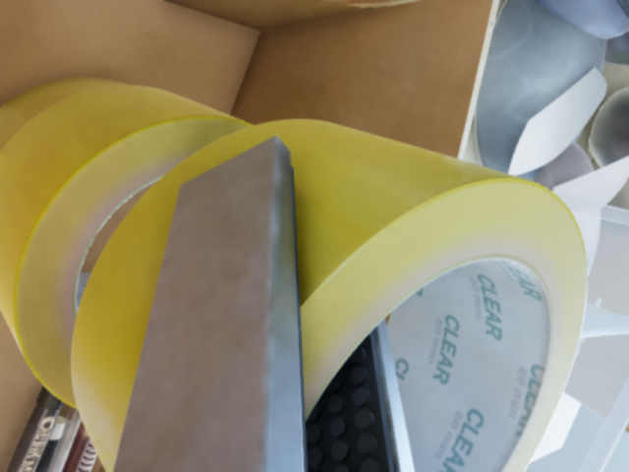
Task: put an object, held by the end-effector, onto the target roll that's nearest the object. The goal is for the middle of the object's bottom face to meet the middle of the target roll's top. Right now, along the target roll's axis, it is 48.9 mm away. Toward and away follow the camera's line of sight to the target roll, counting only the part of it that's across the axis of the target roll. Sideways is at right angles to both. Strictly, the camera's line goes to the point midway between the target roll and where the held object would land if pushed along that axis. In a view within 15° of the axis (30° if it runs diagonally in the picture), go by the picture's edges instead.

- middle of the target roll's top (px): [196, 279]
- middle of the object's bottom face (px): [279, 316]
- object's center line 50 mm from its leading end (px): [399, 413]
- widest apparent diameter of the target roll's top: 341 px
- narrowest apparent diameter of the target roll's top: 266 px
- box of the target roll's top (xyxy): [13, 115, 321, 420]
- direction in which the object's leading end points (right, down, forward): [-0.60, -0.33, 0.73]
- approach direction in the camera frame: [-0.63, -0.36, 0.69]
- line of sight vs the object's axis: 45 degrees
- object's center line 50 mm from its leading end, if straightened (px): [405, 416]
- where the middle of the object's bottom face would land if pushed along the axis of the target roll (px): [200, 253]

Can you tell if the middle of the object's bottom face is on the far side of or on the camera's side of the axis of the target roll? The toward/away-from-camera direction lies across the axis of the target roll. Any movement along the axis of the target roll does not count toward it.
camera's side

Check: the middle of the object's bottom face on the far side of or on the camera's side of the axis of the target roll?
camera's side

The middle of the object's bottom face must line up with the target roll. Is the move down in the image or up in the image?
down

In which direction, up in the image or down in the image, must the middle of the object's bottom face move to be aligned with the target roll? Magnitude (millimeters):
down, 8.1 mm

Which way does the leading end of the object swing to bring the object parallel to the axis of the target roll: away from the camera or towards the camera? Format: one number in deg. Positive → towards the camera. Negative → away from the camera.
3
